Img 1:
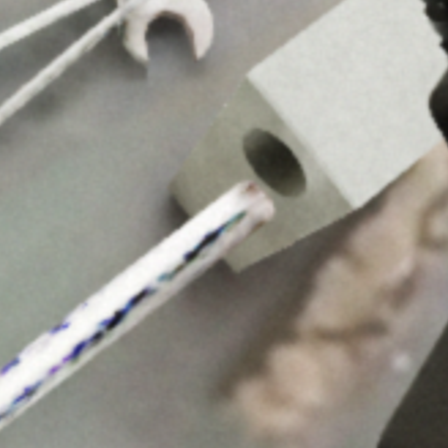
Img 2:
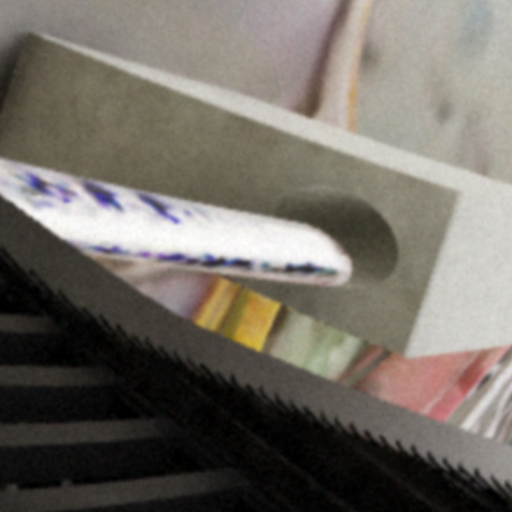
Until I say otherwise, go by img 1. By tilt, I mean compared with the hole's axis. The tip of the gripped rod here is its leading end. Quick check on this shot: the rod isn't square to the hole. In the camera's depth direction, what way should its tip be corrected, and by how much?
Away from the camera, 6°
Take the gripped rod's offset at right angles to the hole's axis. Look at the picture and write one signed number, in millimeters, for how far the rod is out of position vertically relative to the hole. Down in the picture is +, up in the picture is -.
+2.4 mm
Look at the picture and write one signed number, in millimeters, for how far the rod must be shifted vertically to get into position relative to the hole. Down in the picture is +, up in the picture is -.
-2.4 mm
